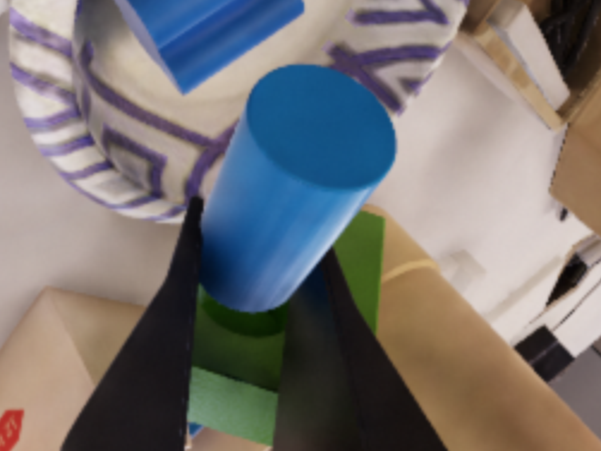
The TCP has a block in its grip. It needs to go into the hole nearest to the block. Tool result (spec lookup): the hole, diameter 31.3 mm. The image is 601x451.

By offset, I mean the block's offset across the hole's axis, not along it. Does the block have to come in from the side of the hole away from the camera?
No
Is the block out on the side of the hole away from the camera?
No
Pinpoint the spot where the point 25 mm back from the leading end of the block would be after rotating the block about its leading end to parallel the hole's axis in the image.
[271, 183]
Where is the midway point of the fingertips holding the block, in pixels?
[255, 223]
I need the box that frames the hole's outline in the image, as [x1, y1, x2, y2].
[197, 260, 297, 337]
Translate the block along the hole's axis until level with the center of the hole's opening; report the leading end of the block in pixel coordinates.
[224, 328]
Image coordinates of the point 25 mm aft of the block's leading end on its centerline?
[273, 212]
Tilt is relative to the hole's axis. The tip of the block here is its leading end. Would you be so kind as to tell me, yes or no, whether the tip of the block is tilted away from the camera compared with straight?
Yes
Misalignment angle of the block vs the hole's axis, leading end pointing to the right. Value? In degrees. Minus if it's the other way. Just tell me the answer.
-6
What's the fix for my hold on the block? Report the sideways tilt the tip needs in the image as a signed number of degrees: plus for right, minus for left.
6°
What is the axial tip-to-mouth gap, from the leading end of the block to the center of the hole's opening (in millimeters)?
28.2 mm
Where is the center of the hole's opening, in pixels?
[248, 297]
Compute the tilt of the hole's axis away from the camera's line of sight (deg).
45°
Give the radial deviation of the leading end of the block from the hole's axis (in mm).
15.7 mm
